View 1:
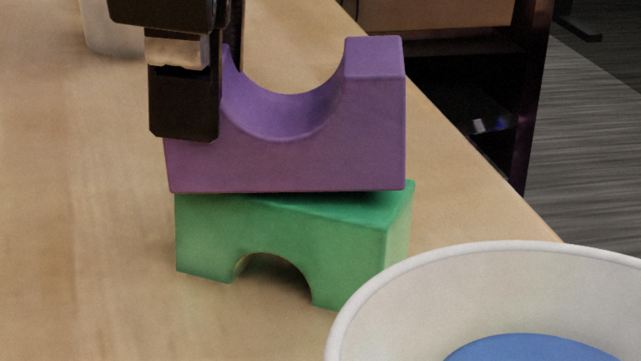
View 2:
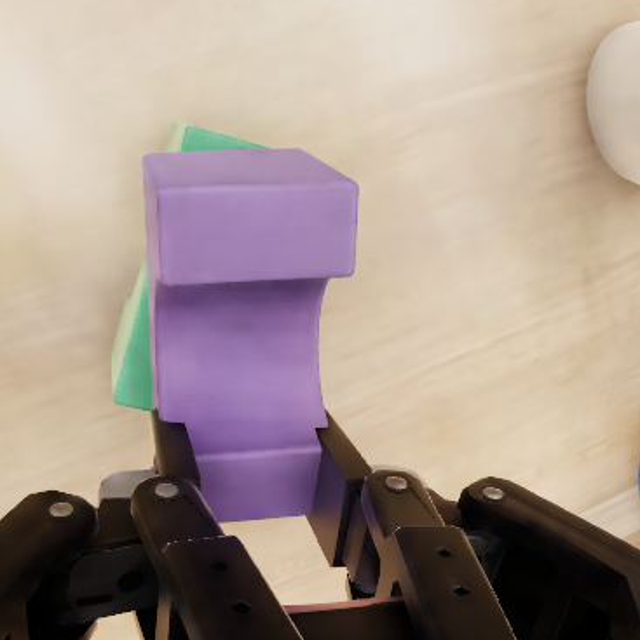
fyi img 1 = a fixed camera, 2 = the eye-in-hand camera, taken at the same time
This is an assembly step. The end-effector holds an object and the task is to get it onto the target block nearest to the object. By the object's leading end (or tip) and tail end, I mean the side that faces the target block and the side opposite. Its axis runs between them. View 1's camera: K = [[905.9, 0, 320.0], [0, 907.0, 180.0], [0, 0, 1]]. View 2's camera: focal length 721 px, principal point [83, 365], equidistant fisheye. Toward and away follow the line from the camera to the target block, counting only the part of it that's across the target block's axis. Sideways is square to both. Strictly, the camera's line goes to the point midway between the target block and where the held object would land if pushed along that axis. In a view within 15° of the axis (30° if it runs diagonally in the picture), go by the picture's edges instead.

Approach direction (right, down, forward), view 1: [-0.05, 0.89, 0.46]
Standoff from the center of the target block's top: 5 mm
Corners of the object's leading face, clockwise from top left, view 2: [141, 152], [302, 147], [290, 427], [153, 437]
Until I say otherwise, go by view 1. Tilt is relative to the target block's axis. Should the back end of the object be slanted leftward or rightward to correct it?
It should be slanted rightward.
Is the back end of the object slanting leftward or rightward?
It slants leftward.
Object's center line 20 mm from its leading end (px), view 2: [240, 334]
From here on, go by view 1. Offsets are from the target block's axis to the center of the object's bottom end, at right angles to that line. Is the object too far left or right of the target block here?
left
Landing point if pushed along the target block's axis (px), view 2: [221, 296]
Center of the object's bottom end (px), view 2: [225, 301]
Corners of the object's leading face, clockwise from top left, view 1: [189, 144], [401, 140], [405, 192], [168, 195]
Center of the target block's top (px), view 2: [219, 288]
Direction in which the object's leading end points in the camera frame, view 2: [0.01, -0.44, 0.90]
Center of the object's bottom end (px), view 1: [290, 166]
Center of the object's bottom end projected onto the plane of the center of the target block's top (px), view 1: [290, 179]
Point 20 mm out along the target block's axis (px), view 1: [298, 125]
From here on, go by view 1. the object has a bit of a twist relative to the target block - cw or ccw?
ccw
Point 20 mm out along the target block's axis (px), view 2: [232, 311]
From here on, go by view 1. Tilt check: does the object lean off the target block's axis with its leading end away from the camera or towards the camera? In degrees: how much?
0°
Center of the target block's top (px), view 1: [296, 179]
